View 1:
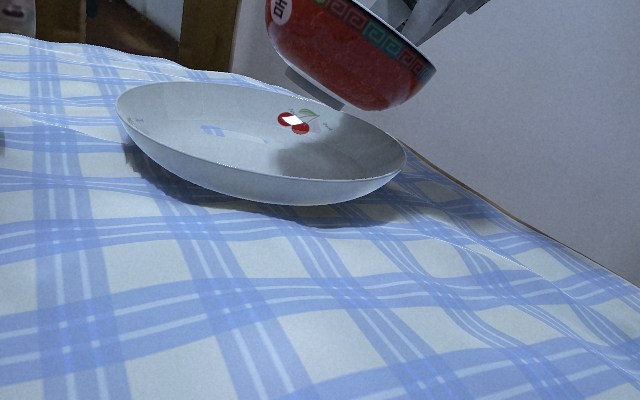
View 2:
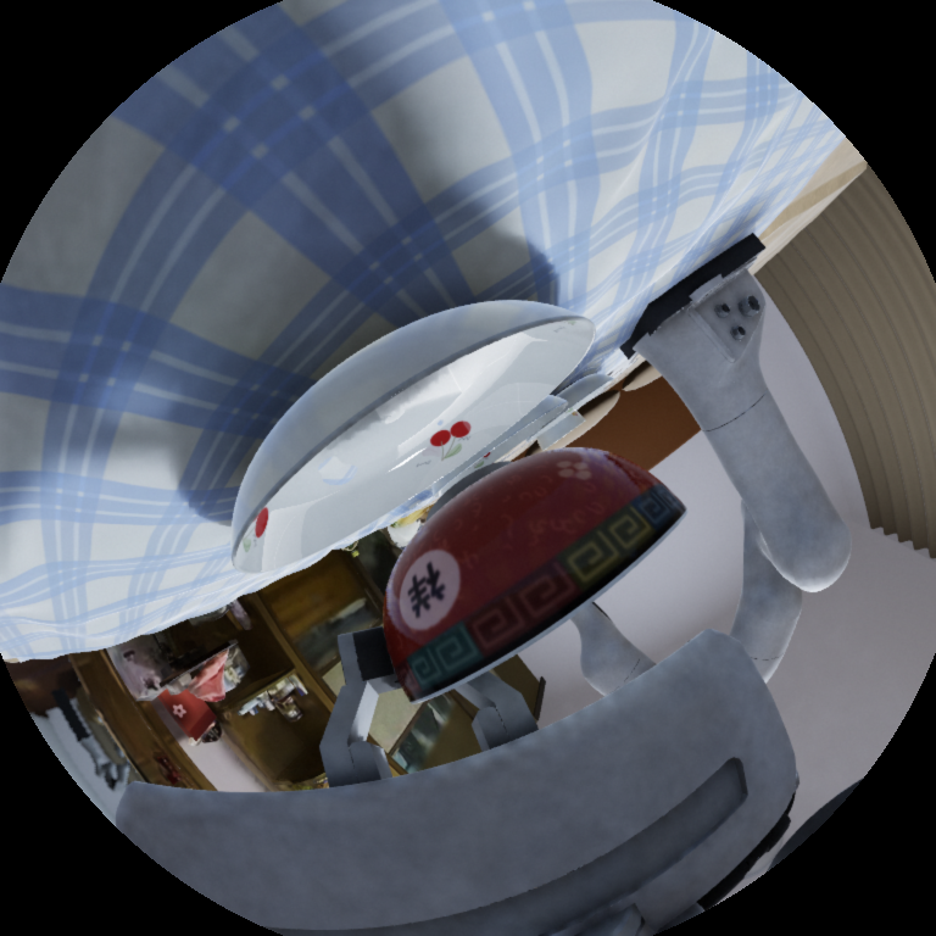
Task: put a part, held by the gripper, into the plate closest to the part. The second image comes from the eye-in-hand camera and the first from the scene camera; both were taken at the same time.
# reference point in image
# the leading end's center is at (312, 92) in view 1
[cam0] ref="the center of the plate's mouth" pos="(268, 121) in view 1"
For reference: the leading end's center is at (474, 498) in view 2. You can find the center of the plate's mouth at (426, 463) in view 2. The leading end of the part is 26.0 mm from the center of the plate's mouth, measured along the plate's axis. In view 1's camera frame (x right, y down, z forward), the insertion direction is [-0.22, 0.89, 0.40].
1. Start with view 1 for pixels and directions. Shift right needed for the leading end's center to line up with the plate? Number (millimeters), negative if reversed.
-24

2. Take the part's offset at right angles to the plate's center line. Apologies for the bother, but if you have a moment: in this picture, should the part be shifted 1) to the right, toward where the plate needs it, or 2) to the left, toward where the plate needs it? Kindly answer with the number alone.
2

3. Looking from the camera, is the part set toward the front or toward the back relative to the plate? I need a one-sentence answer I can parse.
It is set toward the front.

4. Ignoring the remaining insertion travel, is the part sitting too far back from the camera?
No.

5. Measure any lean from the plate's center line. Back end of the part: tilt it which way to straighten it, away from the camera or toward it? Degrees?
Toward the camera, 5°

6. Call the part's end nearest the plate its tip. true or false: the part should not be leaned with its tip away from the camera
false

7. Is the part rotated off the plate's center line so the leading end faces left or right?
left
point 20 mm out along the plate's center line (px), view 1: (274, 92)
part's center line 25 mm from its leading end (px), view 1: (334, 58)
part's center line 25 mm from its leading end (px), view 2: (509, 550)
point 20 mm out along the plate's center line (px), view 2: (450, 499)
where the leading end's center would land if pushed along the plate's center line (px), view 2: (437, 444)
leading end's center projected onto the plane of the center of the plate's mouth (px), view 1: (304, 130)

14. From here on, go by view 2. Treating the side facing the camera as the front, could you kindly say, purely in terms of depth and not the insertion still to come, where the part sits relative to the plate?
In front of it

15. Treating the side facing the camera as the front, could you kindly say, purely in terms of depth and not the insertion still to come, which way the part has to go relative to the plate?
Toward the back
